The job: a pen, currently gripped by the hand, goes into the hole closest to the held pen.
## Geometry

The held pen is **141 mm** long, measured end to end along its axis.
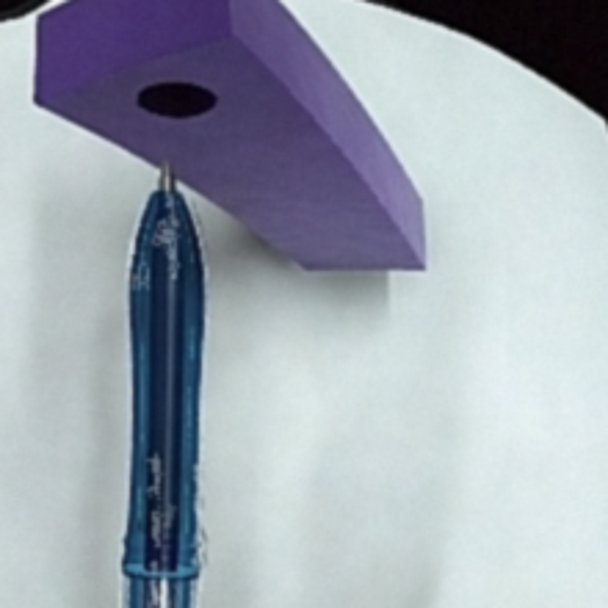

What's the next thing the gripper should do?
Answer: Shift the pen 2 mm right and 4 mm farther from the camera. Then slide it straight in.
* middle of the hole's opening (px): (177, 101)
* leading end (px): (166, 159)
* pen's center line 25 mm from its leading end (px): (166, 335)
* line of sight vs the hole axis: 57°
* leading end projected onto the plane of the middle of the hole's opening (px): (164, 84)
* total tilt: 1°
